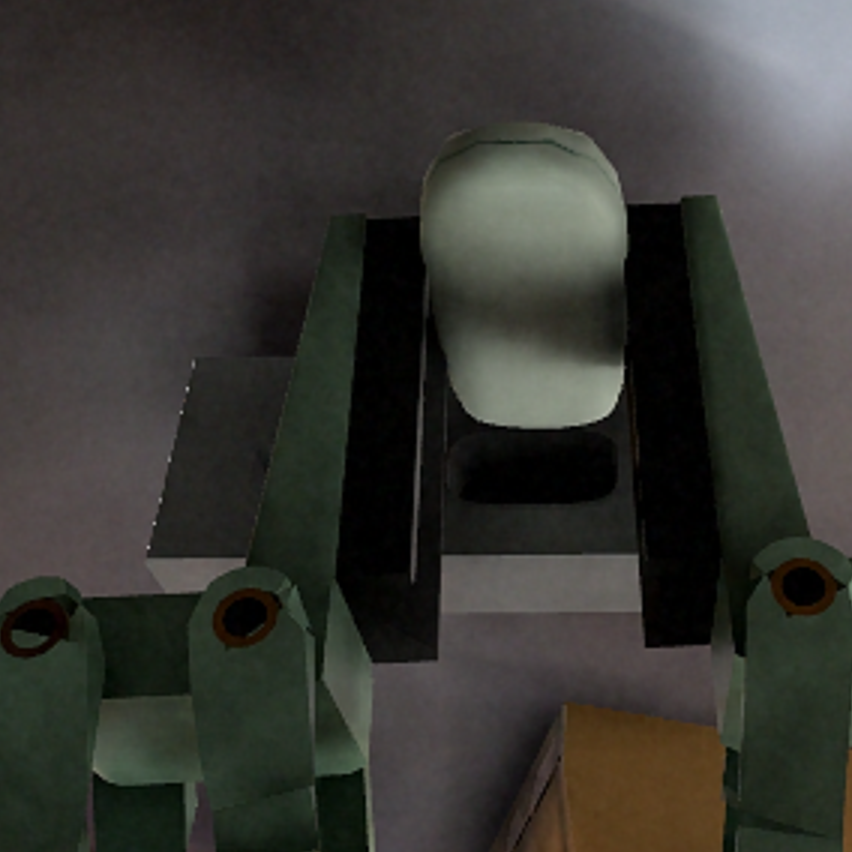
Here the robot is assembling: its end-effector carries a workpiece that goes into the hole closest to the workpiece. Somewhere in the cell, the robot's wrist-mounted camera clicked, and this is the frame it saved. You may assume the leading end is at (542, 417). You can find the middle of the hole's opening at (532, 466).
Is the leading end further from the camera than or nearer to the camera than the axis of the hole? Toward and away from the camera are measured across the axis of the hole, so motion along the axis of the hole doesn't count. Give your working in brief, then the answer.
Leading end at (542, 417), hole at (532, 466)
Gap along the axis ≈ 6.6 mm
Pushed straight in, it lands at (545, 441)
Its miss has a component of 23.0 px further from the camera
Scale that way ≈ 5.45 px/mm
Offset = 23.0 / 5.45 = 4.2 mm
Answer: further
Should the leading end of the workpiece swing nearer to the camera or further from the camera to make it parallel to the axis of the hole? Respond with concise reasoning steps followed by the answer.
If it were straight, the workpiece would be seen about 35° from end-on
It's seen about 31° from end-on
Its tail end leans 35 - 31 = 4° nearer to the camera, so its leading end points further from the camera
Answer: nearer
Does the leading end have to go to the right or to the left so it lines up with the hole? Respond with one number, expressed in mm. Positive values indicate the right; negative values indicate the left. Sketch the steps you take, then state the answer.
Leading end at (542, 417), hole at (532, 466)
Gap along the axis ≈ 6.6 mm
Pushed straight in, it lands at (545, 441)
Its miss has a component of 15.5 px to the right
Scale that way ≈ 6.54 px/mm
Offset = 15.5 / 6.54 = 2.4 mm
Answer: -2.4
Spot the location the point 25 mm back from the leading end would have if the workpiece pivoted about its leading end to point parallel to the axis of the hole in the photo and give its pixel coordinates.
(530, 309)
